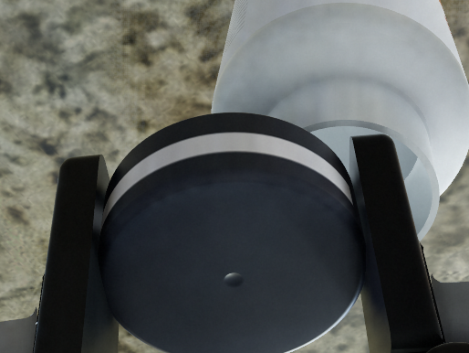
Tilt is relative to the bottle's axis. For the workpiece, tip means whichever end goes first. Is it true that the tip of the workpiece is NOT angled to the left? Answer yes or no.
no
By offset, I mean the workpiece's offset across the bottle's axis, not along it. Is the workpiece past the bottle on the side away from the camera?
No
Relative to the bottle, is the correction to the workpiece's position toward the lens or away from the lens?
Away from the lens
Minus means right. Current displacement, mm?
18.4 mm
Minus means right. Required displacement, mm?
-18.4 mm
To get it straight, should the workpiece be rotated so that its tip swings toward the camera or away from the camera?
Away from the camera
